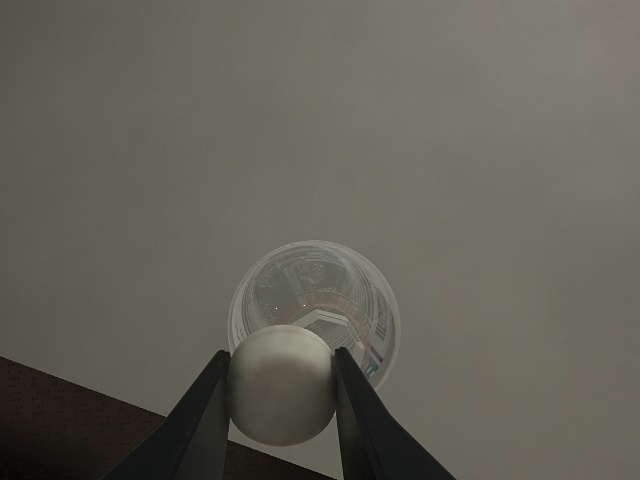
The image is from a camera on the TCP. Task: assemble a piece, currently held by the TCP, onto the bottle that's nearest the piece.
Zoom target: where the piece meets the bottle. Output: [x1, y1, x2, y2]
[110, 150, 430, 470]
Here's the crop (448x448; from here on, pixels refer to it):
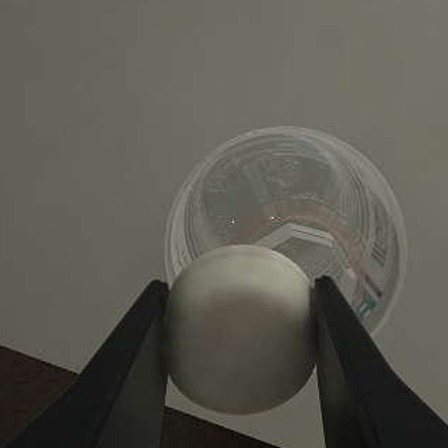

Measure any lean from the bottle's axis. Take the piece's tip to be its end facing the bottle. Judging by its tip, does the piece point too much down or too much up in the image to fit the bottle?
up

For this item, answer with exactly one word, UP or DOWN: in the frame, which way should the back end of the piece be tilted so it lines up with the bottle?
UP

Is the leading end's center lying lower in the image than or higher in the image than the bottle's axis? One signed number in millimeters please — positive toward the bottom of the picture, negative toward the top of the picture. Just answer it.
3.1

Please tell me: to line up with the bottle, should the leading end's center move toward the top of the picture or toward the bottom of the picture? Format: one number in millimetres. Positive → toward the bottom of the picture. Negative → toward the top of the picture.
-3.1

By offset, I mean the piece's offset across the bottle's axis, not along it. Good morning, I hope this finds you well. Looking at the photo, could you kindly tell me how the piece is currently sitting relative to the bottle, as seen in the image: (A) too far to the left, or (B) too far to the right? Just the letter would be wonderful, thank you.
A

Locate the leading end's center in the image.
[242, 313]

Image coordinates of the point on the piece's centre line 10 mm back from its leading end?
[241, 344]

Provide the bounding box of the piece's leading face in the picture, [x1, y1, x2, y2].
[165, 244, 317, 378]

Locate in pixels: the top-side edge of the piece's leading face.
[241, 244]

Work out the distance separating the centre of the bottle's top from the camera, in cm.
14.3 cm

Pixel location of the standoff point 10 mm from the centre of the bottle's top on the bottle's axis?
[303, 299]

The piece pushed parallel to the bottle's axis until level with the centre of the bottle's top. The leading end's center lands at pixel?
[242, 304]

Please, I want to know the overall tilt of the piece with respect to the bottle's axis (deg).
17
